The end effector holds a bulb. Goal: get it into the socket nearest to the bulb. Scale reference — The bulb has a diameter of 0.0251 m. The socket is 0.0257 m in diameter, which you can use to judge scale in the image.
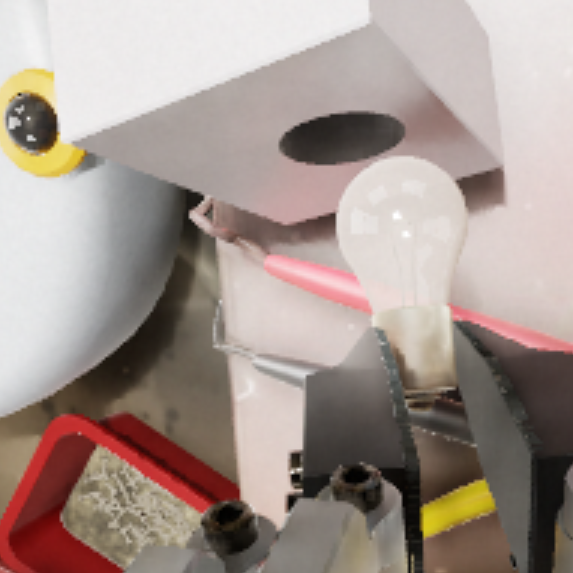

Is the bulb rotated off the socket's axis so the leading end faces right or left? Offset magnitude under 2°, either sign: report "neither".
neither
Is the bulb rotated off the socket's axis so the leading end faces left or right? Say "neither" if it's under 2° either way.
neither
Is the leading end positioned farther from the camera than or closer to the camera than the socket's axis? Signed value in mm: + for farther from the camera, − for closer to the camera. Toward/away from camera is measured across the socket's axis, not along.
-5.1
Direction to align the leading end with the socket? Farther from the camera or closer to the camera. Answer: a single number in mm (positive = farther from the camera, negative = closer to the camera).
+5.1
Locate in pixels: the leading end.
[394, 161]
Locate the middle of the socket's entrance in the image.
[342, 140]
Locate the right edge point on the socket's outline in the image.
[406, 131]
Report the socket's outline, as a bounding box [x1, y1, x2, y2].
[278, 111, 405, 164]
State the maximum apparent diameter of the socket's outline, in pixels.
128 px
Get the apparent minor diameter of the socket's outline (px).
51 px
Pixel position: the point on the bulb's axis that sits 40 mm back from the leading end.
[416, 366]
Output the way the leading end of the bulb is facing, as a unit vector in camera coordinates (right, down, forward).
[-0.10, -0.99, 0.04]
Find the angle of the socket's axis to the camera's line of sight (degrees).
68°
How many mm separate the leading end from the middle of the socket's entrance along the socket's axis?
7.6 mm
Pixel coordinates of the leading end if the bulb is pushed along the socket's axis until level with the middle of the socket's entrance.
[390, 123]
